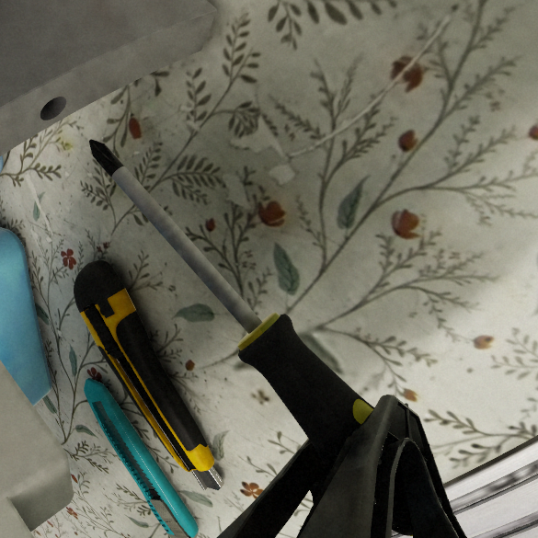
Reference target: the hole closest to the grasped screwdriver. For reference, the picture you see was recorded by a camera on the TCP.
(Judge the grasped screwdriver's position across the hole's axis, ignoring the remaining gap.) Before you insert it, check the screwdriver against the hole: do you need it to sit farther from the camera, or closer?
Farther
